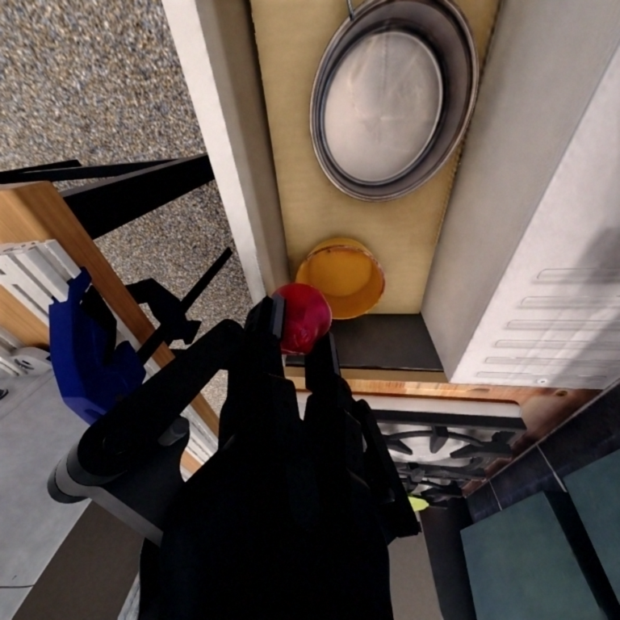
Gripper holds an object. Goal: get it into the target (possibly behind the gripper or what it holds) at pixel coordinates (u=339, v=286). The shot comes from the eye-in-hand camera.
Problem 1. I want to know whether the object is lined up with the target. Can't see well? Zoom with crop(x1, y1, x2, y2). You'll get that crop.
crop(190, 150, 450, 410)
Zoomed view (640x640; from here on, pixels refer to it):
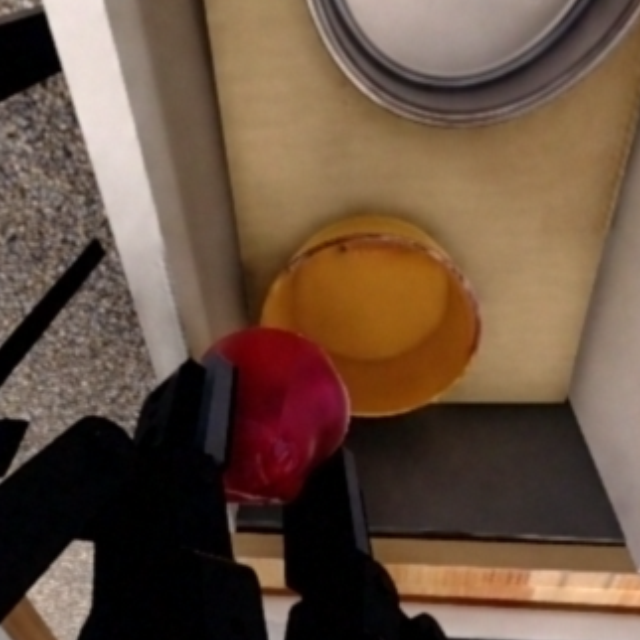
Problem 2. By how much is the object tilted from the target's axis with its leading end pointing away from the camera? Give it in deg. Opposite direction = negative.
+5
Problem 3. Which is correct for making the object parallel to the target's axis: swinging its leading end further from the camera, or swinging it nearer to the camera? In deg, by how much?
Nearer, 5 degrees
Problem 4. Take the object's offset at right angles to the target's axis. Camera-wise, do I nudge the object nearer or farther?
farther
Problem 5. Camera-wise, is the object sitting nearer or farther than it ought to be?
nearer
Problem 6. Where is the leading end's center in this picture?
(269, 388)
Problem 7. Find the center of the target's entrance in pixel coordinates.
(369, 336)
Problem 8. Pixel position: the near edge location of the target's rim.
(385, 239)
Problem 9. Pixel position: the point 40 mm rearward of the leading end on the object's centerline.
(244, 482)
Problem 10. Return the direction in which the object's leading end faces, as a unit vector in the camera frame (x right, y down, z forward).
[0.11, -0.57, 0.82]
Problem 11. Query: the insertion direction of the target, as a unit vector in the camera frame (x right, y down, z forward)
[0.11, -0.64, 0.76]
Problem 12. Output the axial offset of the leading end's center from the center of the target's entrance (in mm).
52.3 mm
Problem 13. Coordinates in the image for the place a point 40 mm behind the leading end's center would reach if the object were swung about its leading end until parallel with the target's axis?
(245, 493)
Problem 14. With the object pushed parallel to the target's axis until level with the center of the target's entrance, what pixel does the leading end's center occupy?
(289, 297)
